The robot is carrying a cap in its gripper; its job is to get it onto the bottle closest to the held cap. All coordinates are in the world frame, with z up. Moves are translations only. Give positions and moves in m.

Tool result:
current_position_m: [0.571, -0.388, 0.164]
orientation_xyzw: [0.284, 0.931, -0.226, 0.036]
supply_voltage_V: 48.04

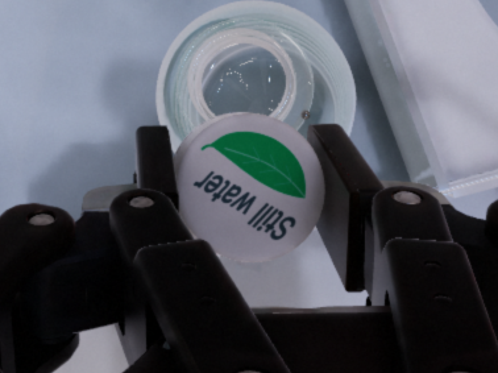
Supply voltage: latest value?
48.04 V
